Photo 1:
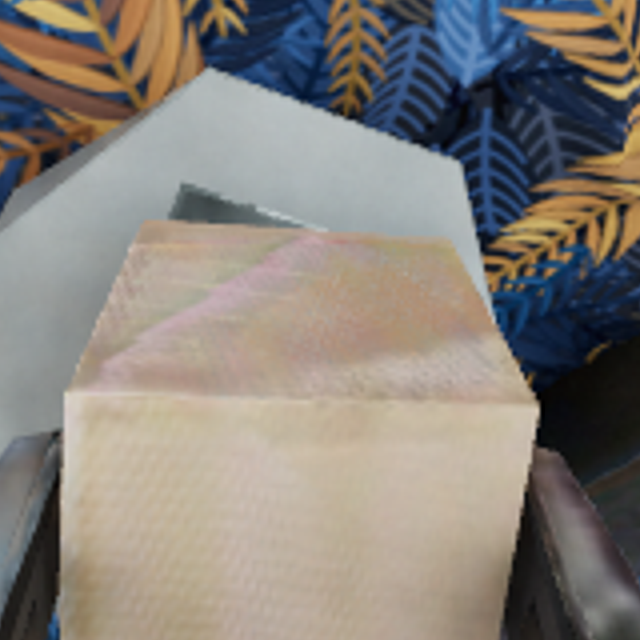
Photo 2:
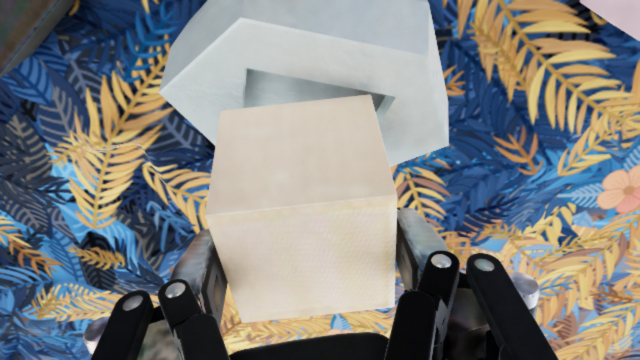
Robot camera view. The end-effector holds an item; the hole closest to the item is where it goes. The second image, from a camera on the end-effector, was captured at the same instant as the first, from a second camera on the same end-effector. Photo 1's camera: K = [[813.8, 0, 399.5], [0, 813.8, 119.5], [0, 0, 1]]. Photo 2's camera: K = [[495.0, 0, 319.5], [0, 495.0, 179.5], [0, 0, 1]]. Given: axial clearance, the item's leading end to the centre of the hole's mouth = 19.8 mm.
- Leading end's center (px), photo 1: (288, 367)
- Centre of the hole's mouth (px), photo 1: (266, 354)
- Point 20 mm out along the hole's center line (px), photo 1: (287, 367)
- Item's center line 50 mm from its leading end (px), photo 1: (291, 555)
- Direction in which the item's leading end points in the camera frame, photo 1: [-0.14, -0.24, 0.96]
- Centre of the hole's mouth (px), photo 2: (309, 121)
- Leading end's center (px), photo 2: (303, 160)
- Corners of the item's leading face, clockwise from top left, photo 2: (220, 109), (370, 93), (373, 202), (248, 215)
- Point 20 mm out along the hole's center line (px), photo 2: (304, 160)
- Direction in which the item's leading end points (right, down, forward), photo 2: [-0.06, -0.66, 0.74]
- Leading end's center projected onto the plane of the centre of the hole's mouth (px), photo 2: (308, 121)
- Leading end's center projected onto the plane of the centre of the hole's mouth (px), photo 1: (267, 355)
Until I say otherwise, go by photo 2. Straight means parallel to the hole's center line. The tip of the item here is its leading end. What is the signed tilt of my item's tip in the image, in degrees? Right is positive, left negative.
-7°
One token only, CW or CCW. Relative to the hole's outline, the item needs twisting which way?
CW
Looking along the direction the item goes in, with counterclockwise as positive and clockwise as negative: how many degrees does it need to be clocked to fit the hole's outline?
-16°
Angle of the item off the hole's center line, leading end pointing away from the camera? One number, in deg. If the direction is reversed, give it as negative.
25
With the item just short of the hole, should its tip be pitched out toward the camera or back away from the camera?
Out toward the camera
